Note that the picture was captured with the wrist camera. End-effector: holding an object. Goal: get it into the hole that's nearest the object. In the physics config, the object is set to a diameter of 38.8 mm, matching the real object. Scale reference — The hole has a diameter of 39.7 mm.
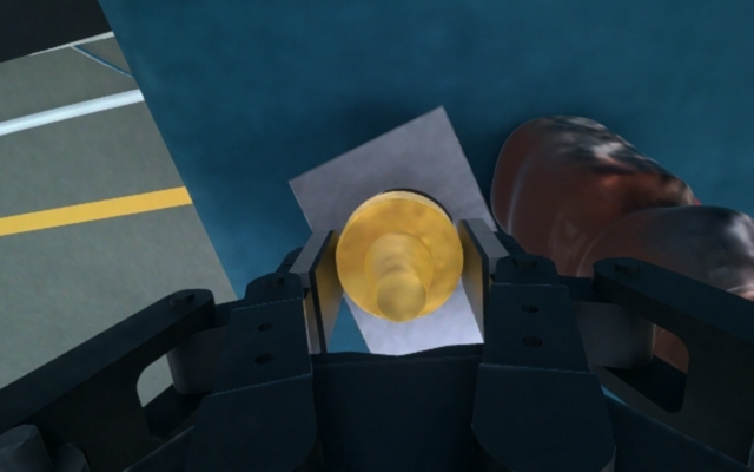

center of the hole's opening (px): (402,244)
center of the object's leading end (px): (398,247)
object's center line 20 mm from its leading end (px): (399,266)
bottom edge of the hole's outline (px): (401,298)
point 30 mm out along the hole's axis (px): (395,260)
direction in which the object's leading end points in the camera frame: [0.04, -0.25, 0.97]

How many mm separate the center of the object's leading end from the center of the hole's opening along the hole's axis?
Hard to tell from nearly end-on: probably 0 to 13 mm. A side view would help.
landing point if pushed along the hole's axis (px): (400,243)
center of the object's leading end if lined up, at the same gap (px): (400,247)

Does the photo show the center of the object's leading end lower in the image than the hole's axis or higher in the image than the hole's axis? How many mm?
0.1 mm higher

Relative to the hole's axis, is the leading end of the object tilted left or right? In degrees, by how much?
4° left

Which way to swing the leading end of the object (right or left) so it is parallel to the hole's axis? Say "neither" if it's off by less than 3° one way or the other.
right

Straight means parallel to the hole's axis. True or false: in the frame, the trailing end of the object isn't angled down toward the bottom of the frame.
False

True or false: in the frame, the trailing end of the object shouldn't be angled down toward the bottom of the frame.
True
